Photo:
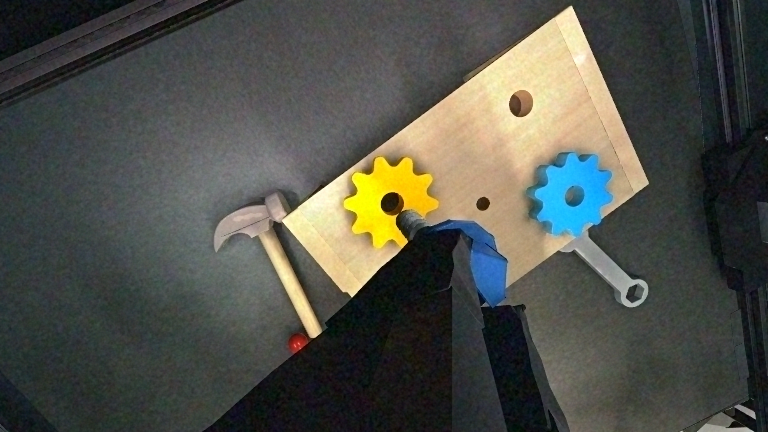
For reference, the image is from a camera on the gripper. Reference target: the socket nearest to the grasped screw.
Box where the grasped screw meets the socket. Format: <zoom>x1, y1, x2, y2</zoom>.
<zoom>350, 170, 450, 270</zoom>
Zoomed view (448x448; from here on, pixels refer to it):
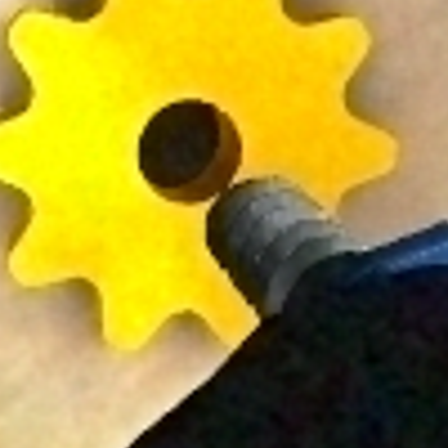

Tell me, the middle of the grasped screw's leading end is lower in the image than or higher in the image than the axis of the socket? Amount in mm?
3 mm lower

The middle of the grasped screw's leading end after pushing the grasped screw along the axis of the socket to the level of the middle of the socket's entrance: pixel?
x=203, y=174

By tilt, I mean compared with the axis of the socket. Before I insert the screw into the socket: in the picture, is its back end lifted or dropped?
Dropped

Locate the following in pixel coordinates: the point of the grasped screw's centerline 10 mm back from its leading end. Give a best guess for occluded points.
x=284, y=261

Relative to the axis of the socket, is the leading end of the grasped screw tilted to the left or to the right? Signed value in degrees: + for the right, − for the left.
-7

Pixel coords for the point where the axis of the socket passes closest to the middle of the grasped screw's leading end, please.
x=235, y=198

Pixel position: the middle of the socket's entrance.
x=189, y=152

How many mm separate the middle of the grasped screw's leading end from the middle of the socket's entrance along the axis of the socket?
Unclear when looking along the axis: about 17 to 35 mm. A side view would help.

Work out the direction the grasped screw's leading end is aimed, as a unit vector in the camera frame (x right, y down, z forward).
[-0.25, -0.35, 0.90]

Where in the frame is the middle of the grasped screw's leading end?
x=251, y=224

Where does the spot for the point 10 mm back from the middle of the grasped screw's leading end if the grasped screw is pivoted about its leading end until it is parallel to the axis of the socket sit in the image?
x=273, y=247
